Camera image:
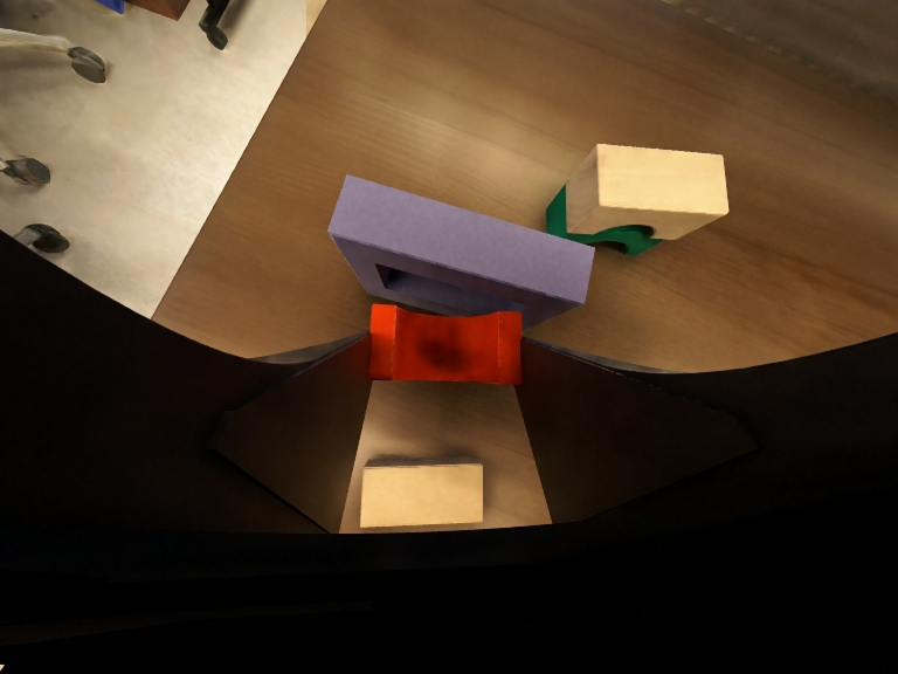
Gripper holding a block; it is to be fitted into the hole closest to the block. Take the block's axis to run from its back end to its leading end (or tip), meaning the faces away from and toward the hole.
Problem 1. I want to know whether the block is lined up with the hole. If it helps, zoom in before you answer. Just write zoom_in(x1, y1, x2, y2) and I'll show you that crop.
zoom_in(280, 170, 630, 520)
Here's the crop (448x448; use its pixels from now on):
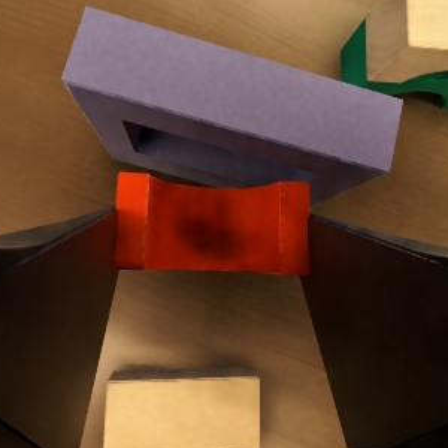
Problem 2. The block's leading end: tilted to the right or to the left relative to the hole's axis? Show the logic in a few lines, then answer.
Leading end at (212, 184)
20 mm back along its center line: (210, 242)
If it were straight, that would be at (197, 241)
The difference has a component of 12.4 px to the right
At about 2.95 px/mm, that's 12.4 / 2.95 = 4.2 mm
Its back end leans asin(4.2 / 20) = 12° that way, so its leading end points to the left
=> left
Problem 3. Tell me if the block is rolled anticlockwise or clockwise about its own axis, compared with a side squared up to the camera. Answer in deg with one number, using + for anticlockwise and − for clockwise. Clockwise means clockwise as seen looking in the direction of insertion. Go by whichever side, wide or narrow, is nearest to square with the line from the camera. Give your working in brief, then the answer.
Across its leading end, its midline runs from (124, 179) to (296, 189)
Square to the camera, that would run from (126, 181) to (298, 188)
So it's rolled about 5° clockwise
=> -5
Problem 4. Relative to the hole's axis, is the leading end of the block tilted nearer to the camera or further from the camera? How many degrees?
1° nearer
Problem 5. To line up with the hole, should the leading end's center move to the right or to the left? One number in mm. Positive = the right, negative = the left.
-0.3
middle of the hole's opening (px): (217, 162)
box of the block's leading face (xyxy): [118, 169, 310, 196]
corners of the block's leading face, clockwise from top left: (118, 169), (310, 181), (284, 196), (130, 187)
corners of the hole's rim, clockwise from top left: (121, 119), (321, 175), (290, 194), (134, 151)
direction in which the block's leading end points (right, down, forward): [0.04, -0.99, 0.12]
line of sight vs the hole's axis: 74°
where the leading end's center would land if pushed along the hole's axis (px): (218, 160)
